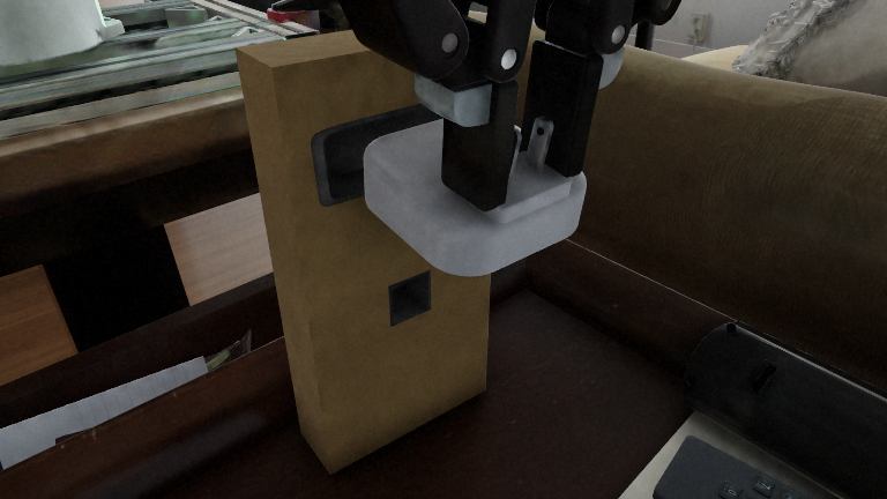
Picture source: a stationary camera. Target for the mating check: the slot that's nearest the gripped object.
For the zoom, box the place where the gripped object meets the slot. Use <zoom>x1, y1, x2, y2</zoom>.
<zoom>230, 0, 560, 330</zoom>
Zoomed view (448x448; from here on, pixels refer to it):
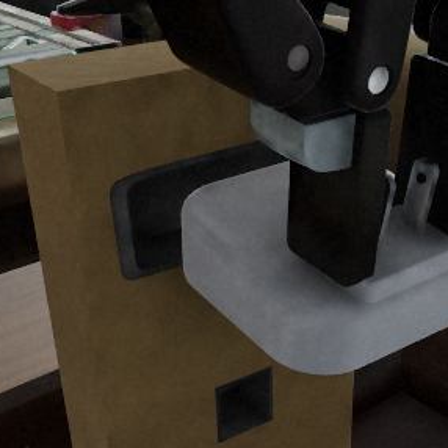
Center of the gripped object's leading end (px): x=258, y=201
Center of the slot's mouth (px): x=237, y=198
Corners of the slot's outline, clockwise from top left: x=124, y=177, x=331, y=128, x=329, y=214, x=135, y=273
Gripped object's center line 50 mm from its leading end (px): x=388, y=290
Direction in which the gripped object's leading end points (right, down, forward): [-0.61, -0.50, 0.61]
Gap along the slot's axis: 10.8 mm
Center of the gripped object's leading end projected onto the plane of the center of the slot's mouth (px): x=236, y=189
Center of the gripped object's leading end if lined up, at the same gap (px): x=259, y=210
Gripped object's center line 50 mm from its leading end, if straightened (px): x=385, y=270
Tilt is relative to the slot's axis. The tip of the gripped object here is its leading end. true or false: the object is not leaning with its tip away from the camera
true
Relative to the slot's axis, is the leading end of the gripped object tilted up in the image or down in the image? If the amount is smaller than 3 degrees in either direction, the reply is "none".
Up
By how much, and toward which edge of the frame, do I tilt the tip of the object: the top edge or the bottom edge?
4° toward the bottom edge
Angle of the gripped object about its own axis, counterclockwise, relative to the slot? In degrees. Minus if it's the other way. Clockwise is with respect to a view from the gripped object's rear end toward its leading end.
0
